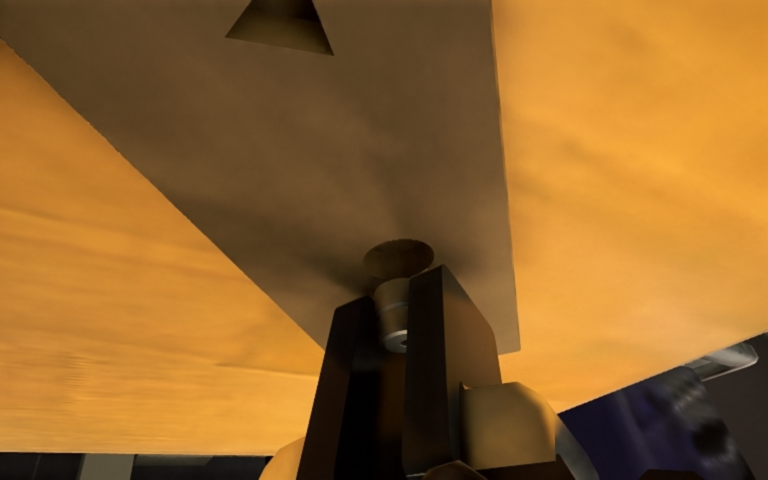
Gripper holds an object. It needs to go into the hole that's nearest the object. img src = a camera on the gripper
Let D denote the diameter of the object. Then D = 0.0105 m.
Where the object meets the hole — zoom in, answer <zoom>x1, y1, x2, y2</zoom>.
<zoom>310, 190, 490, 370</zoom>
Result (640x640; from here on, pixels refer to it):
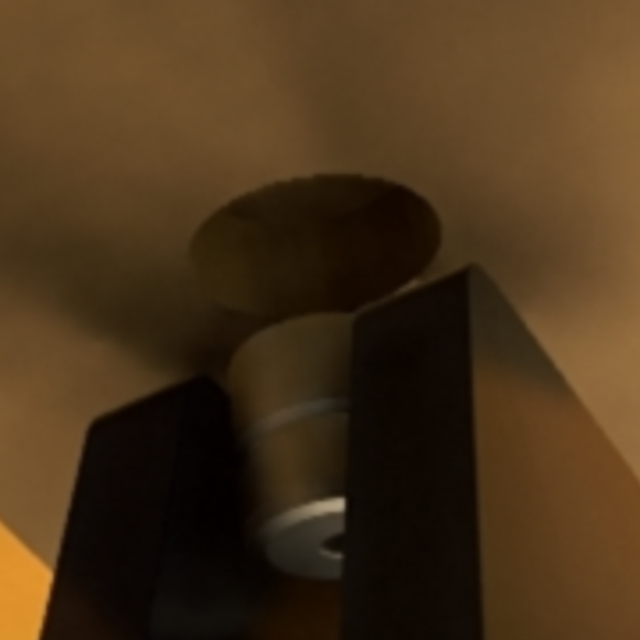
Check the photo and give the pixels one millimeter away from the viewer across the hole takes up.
10.0
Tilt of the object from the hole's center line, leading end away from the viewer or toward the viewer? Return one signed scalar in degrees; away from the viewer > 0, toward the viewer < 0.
1
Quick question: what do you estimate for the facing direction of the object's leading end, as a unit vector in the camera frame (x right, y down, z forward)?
[-0.09, -0.80, 0.59]
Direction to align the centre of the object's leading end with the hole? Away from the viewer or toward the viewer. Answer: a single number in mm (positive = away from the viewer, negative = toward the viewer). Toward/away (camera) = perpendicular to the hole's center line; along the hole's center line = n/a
-5.0
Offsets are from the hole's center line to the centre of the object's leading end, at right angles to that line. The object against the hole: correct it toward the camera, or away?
toward the camera
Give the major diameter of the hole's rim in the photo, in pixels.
258 px
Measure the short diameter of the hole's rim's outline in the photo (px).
139 px
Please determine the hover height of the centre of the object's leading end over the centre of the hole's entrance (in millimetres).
3.9 mm
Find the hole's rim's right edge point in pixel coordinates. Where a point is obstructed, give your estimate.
[442, 231]
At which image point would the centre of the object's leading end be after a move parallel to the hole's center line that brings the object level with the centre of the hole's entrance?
[314, 299]
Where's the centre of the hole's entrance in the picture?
[314, 250]
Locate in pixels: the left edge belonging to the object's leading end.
[227, 372]
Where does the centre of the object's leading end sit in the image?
[323, 359]
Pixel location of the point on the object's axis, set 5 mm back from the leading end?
[333, 441]
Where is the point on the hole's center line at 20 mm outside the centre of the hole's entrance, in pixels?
[367, 605]
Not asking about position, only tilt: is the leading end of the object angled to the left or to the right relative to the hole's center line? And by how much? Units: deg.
Right, 1°
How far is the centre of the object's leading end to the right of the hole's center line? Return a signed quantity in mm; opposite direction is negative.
-0.4
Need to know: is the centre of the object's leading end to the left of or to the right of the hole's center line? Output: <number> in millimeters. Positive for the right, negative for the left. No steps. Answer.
-0.4
